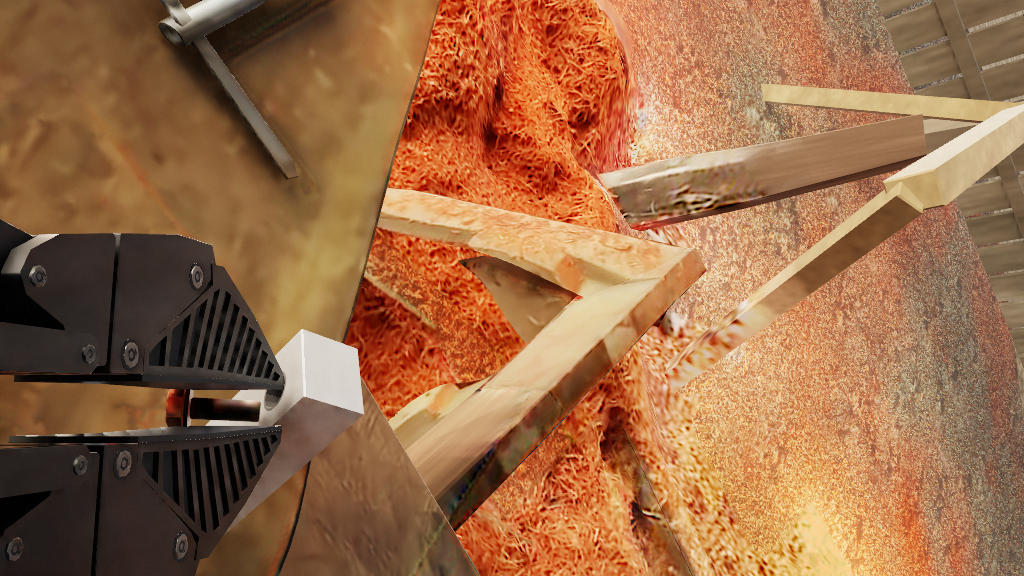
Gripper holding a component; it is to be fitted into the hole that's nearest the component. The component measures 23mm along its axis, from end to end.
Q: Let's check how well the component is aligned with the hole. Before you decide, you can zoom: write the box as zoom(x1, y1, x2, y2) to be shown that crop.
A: zoom(130, 330, 330, 530)
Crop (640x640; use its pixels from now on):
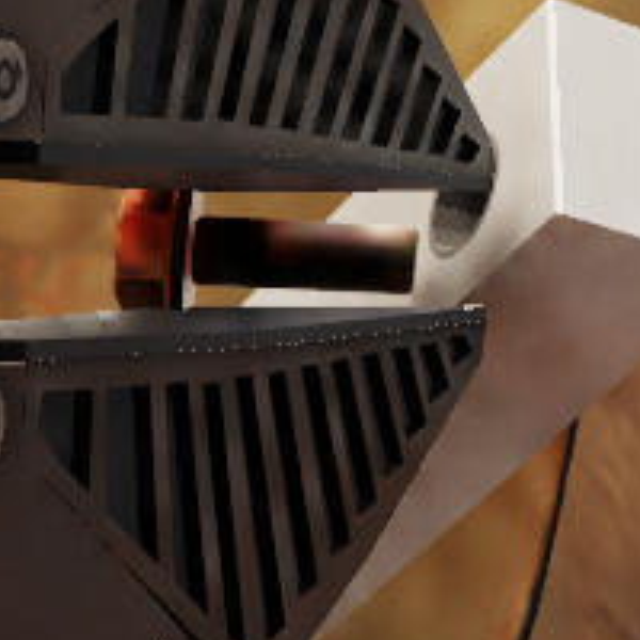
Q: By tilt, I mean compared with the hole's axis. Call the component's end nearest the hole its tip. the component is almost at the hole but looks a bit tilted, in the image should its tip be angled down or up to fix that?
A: its tip should be angled down.
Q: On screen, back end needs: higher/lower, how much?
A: Higher, 15°
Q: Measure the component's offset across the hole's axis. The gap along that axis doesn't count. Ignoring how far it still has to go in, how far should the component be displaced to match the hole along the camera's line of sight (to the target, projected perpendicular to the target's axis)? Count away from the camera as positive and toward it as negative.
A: +1.3 mm
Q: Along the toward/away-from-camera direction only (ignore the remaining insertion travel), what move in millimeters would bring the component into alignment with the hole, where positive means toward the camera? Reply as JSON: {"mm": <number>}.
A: {"mm": -1.3}
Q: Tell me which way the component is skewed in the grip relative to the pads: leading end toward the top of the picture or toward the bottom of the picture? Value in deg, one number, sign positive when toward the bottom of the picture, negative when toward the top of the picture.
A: 2
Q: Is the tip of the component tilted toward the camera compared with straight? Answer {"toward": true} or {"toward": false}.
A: {"toward": true}
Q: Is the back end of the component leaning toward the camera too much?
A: No
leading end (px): (416, 260)
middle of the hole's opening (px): (463, 195)
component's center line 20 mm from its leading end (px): (157, 254)
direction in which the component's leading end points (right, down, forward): [0.95, 0.07, 0.29]
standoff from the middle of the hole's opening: 2.6 mm
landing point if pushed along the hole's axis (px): (444, 268)
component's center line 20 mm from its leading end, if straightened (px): (185, 197)
